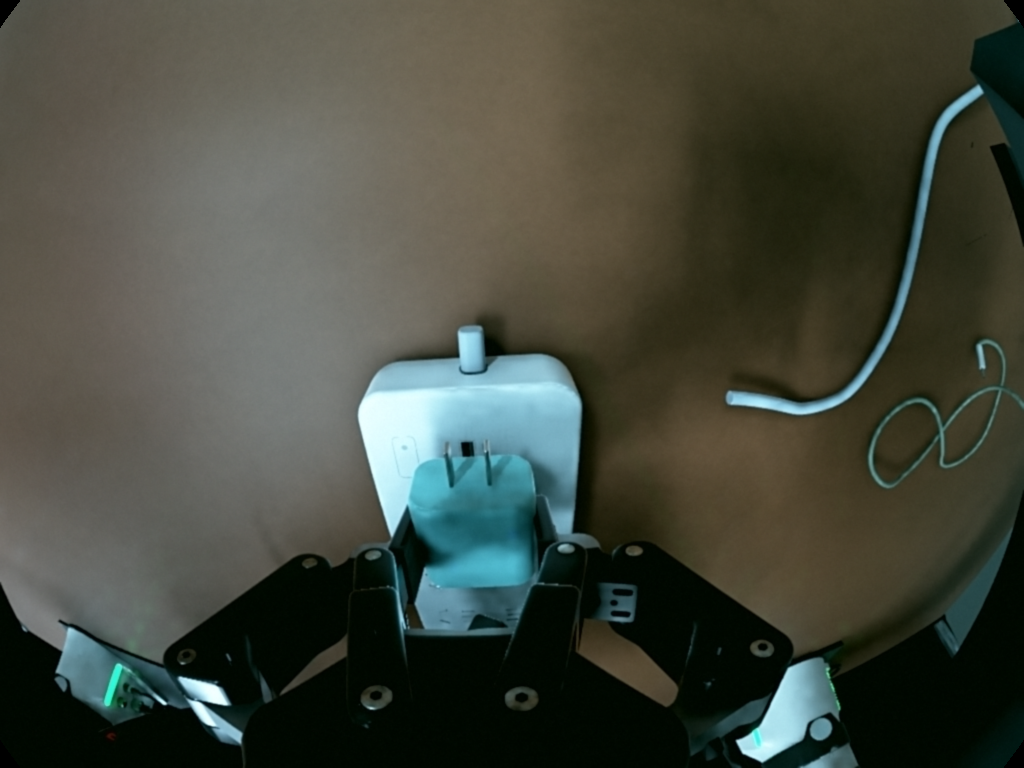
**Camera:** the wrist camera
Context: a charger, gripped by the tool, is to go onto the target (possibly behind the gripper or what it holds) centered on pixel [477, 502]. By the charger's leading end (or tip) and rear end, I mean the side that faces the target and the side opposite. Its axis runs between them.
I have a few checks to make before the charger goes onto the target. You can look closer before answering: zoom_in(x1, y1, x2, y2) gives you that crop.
zoom_in(230, 200, 640, 610)
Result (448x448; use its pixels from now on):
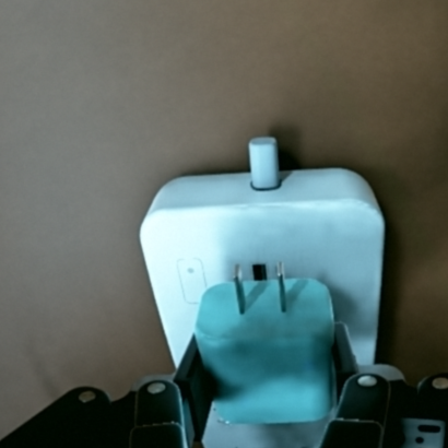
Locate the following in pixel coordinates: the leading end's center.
[269, 324]
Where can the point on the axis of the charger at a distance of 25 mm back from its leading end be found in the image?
[269, 377]
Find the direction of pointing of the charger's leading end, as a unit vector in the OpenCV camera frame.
[-0.05, -0.47, 0.88]
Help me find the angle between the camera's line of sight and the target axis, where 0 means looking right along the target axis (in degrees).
44 degrees
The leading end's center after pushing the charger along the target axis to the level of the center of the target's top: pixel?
[270, 303]
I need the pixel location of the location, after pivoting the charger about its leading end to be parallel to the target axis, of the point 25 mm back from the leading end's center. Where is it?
[269, 376]
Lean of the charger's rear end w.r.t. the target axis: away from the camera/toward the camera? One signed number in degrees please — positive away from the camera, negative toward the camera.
0
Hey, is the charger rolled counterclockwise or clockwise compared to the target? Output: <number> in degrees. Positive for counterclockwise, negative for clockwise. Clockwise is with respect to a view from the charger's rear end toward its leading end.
0
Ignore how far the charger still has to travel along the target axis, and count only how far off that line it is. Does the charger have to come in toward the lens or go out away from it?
out
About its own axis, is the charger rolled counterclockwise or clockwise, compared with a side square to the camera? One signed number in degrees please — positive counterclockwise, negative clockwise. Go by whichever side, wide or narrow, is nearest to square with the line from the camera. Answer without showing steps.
+6
